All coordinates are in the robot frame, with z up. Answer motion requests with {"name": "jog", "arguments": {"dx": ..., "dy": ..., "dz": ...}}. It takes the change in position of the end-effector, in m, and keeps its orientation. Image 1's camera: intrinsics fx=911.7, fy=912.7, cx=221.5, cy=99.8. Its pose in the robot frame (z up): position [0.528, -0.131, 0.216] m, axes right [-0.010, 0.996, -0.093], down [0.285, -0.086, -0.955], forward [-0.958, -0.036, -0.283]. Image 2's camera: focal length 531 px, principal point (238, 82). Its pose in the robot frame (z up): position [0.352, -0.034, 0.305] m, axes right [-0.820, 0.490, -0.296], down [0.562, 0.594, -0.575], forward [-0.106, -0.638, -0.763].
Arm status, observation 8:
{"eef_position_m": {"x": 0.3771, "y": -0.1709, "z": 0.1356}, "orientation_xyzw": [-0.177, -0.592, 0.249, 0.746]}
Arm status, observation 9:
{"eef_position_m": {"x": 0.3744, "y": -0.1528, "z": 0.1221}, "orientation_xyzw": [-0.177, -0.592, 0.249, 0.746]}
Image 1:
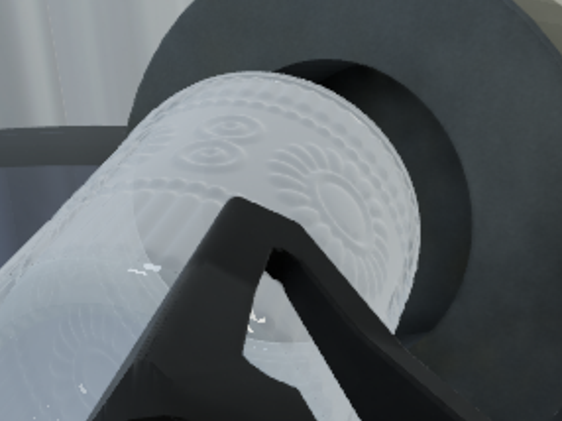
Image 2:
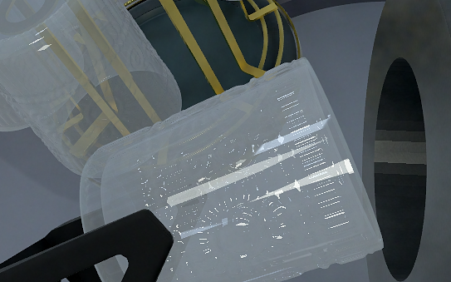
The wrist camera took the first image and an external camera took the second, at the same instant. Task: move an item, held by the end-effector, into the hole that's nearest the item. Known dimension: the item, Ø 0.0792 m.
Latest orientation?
[-0.177, -0.592, 0.249, 0.746]
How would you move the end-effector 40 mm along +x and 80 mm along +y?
{"name": "jog", "arguments": {"dx": 0.0400, "dy": 0.0800, "dz": 0.0000}}
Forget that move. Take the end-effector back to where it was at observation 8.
{"name": "jog", "arguments": {"dx": 0.0027, "dy": -0.0181, "dz": 0.0135}}
